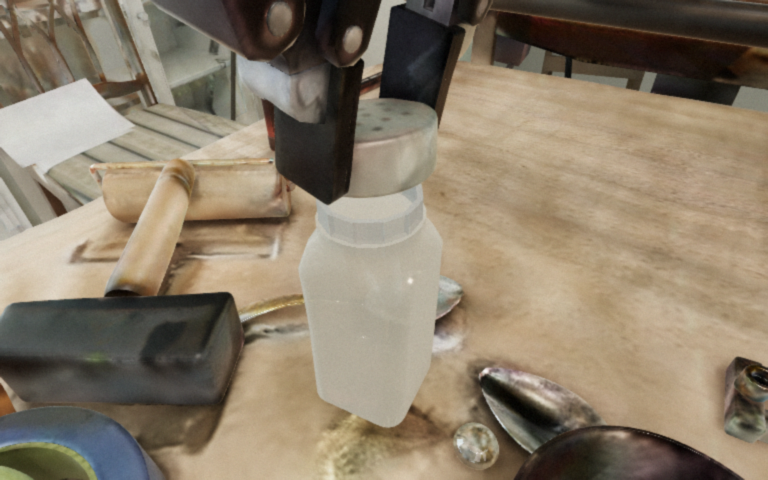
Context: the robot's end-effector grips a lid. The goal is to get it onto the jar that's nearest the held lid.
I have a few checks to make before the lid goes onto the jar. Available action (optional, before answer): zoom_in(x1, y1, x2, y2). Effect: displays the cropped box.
zoom_in(220, 80, 440, 300)
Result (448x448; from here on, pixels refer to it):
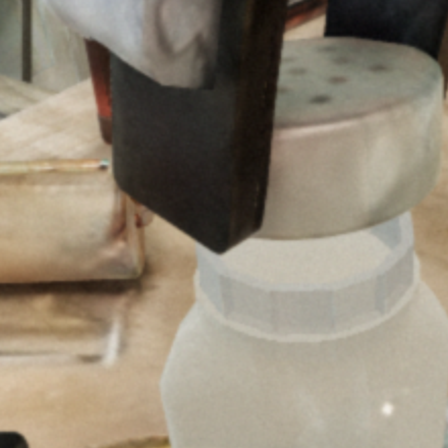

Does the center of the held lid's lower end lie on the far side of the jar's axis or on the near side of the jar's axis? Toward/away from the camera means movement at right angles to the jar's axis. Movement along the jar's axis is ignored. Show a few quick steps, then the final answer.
Leading end at [309, 177], jar at [304, 227]
Gap along the axis ≈ 10.3 mm
Pushed straight on, it lands at [311, 235]
Its miss has a component of 8.5 px to the near side
Scale that way ≈ 3.39 px/mm
Offset = 8.5 / 3.39 = 2.5 mm
Answer: Near side

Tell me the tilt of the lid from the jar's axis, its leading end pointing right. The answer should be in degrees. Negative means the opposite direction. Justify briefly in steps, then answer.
Leading end at [309, 177]
10 mm back along its center line: [303, 114]
If it were straight, that would be at [307, 116]
The difference has a component of 3.6 px left
At about 6.91 px/mm, that's 3.6 / 6.91 = 0.5 mm
Its top leans asin(0.5 / 10) = 3° that way, so its leading end points right
Answer: 3

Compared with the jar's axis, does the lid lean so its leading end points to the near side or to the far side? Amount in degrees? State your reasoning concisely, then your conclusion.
Leading end at [309, 177]
10 mm back along its center line: [303, 114]
If it were straight, that would be at [307, 116]
The difference has a component of 2.4 px to the far side
At about 3.04 px/mm, that's 2.4 / 3.04 = 0.8 mm
Its top leans asin(0.8 / 10) = 5° that way, so its leading end points to the near side
Answer: Near side, 5°
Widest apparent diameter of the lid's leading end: 266 px
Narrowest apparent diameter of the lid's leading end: 116 px
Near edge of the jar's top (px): [307, 292]
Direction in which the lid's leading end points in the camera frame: [0.07, 0.82, 0.56]
